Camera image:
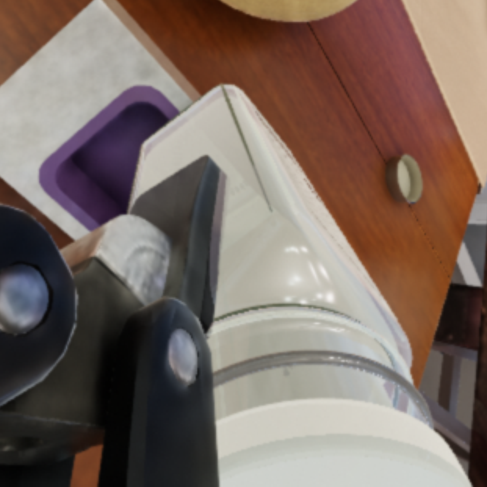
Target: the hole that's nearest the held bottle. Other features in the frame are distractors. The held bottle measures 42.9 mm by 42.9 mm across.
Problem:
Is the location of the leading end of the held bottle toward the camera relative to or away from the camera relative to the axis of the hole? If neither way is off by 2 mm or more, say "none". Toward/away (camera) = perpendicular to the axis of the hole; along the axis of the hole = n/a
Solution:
Toward
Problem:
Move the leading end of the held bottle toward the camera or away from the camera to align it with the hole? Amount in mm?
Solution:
Away, 9.5 mm
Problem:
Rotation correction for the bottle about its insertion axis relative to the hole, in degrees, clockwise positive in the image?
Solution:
-2
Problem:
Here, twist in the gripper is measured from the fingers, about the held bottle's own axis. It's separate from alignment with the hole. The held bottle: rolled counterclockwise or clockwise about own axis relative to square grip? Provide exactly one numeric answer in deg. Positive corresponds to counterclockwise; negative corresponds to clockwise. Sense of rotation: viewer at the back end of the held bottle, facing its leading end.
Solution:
0
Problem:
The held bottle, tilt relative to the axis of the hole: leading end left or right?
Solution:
Right
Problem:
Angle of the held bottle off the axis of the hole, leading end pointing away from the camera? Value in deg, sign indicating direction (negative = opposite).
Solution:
-2
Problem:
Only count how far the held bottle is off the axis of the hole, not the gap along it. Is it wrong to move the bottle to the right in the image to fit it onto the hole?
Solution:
Yes
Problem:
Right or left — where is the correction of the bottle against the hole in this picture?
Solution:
Left
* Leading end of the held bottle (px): (217, 154)
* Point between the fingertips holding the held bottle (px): (237, 246)
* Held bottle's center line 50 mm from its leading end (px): (236, 245)
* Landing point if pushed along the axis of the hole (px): (216, 151)
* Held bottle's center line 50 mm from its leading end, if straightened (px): (242, 239)
